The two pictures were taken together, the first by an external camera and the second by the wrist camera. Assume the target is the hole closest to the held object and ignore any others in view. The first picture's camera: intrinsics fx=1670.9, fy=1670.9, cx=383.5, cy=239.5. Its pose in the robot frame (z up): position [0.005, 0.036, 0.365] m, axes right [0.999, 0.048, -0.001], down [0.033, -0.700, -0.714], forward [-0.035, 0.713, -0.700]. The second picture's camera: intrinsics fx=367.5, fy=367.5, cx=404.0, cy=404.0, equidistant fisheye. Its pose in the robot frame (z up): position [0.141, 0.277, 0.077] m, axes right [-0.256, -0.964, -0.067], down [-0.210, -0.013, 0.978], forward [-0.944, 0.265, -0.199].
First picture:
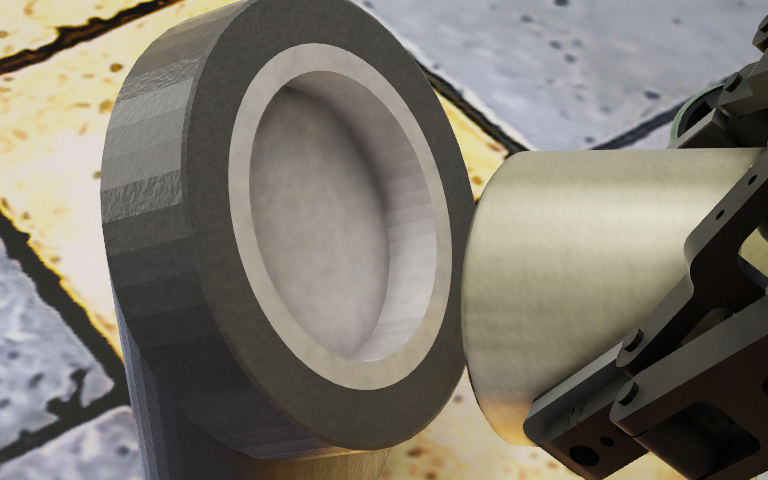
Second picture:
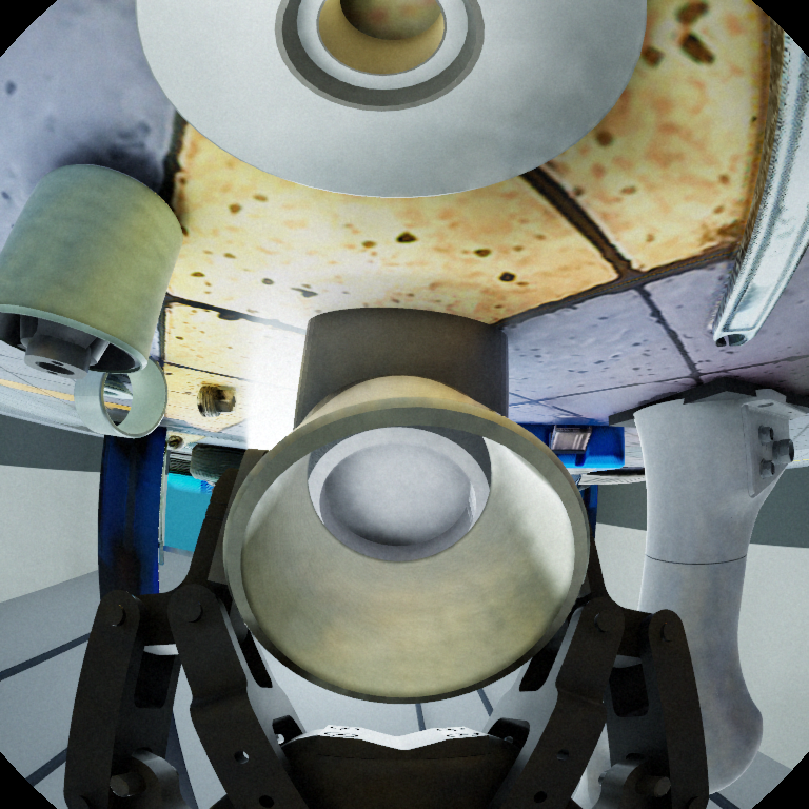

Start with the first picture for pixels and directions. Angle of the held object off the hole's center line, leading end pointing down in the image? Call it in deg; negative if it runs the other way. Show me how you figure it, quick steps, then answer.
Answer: Leading end at (522, 297)
30 mm back along its center line: (643, 301)
If it were straight, that would be at (633, 276)
The difference has a component of 26.7 px down in the image
At about 4.42 px/mm, that's 26.7 / 4.42 = 6.0 mm
Its rear end leans asin(6.0 / 30) = 12° that way, so its leading end points up in the image
So: -12

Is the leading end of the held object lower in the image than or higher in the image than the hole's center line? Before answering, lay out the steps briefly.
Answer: Leading end at (522, 297), hole at (349, 214)
Gap along the axis ≈ 28.7 mm
Pushed straight in, it lands at (424, 316)
Its miss has a component of 114.7 px down in the image
Scale that way ≈ 4.15 px/mm
Offset = 114.7 / 4.15 = 27.6 mm
So: lower

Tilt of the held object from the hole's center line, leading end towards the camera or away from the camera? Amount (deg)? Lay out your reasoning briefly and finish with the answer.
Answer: If it were straight, the held object would be seen about 58° from end-on
It's seen about 66° from end-on
Its rear end leans 66 - 58 = 8° away from the camera, so its leading end points towards the camera
So: towards, 8°

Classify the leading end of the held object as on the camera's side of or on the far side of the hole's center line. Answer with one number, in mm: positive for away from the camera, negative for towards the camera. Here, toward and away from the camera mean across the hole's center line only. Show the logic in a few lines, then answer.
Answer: The first picture: leading end at (522, 297), hole at (349, 214)
The second picture: leading end at (400, 481), hole at (397, 511)
Let g be the gap along the axis, d the offset away from the first picture's camera, and s the offset downward in the first picture
s ≈ 27.7 mm
In the first picture it looks 35.1 mm out along the axis: 0.8 g + 0.6 d - 0.03 s = 35.1
In the second picture it looks -9.9 mm out along the axis: 0.62 g - 0.5 d - 0.61 s = -9.9
Solving: g = 28.7 mm, d = 21.6 mm
So: 21.6

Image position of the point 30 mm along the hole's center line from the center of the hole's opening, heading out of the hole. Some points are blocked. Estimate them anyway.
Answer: (452, 190)

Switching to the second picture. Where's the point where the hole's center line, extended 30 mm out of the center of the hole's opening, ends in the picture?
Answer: (396, 559)

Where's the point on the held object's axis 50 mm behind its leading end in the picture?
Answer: (408, 564)

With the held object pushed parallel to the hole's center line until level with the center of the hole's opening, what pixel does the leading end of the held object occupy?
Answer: (400, 441)

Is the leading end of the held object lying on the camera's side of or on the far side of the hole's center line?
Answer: camera's side

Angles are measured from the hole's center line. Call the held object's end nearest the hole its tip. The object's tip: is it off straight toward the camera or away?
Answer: Away, by 14°.

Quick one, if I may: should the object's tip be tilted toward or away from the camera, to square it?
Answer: Toward
